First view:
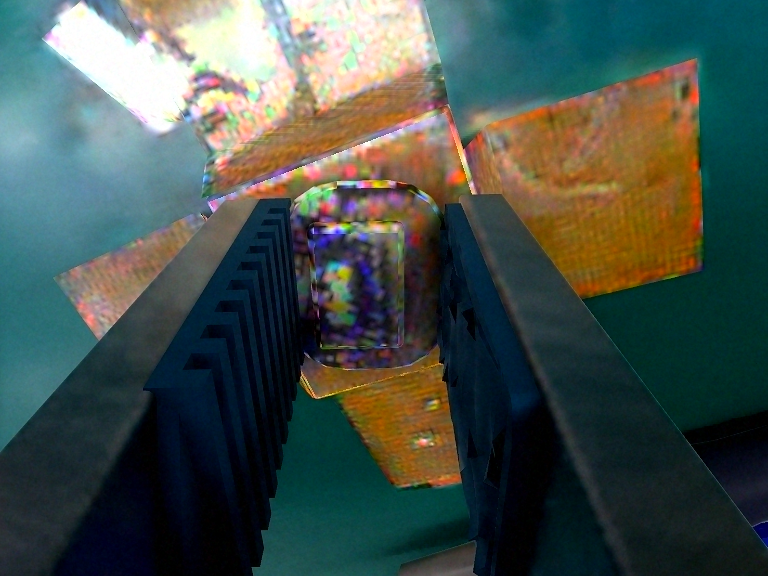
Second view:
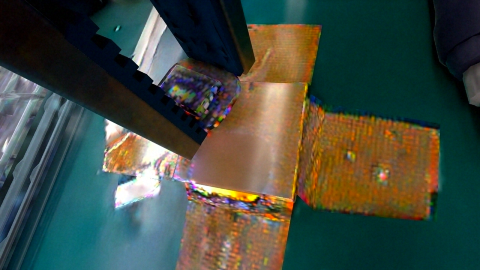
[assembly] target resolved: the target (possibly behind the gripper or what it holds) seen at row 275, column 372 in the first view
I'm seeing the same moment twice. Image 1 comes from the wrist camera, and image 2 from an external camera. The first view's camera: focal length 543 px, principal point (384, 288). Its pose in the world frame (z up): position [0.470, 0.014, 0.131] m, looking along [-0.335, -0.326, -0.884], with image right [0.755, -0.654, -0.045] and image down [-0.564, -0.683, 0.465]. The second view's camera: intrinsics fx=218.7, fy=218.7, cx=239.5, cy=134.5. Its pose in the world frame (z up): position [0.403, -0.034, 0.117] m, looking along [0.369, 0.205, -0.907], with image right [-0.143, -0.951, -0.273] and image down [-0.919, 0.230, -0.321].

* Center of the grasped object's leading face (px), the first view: (366, 280)
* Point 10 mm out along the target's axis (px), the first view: (368, 301)
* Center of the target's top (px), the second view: (238, 131)
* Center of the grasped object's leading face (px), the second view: (195, 92)
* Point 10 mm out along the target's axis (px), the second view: (230, 121)
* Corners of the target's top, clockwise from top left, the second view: (198, 78), (309, 80), (295, 204), (169, 179)
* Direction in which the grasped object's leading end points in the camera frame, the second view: [0.27, 0.38, 0.89]
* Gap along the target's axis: 21.9 mm
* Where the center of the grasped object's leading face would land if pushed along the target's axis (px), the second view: (219, 119)
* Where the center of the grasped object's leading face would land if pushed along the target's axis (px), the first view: (375, 224)

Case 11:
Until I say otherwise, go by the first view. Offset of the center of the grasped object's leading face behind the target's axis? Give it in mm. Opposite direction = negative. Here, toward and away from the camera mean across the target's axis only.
-9.9

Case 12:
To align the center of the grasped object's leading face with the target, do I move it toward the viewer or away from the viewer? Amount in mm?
Away, 9.9 mm

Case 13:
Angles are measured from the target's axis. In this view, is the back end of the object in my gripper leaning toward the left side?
No

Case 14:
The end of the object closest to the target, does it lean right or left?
It leans left.

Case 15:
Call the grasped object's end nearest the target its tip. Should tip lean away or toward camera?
toward

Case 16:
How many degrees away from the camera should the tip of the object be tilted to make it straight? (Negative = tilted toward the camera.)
-2°
